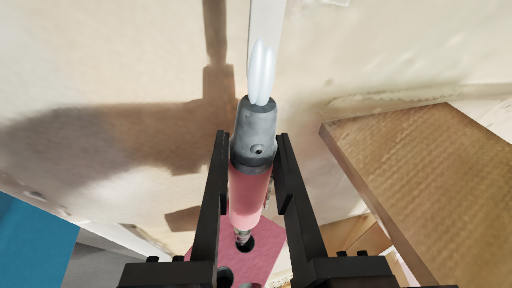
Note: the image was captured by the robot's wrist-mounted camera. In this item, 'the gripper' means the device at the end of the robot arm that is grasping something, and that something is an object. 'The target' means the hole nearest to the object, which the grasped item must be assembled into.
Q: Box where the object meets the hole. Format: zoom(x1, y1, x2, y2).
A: zoom(200, 188, 300, 288)
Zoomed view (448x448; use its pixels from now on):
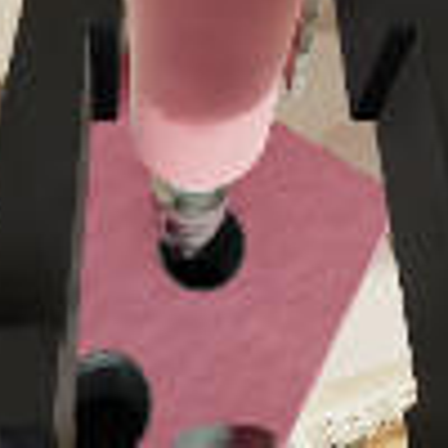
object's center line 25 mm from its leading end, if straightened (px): (193, 173)
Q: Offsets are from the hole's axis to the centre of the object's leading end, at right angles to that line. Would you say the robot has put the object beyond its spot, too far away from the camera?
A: Yes
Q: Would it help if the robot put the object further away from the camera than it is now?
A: No
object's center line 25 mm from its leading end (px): (192, 173)
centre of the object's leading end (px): (187, 218)
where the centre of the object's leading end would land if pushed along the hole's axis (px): (184, 233)
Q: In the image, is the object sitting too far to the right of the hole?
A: No
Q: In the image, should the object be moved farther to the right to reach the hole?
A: Yes
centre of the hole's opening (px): (202, 244)
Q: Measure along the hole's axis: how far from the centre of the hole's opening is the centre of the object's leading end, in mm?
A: Can't tell exactly from this far: roughly 0 to 25 mm. A closer look would settle it.
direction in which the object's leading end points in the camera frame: [-0.10, 0.70, 0.70]
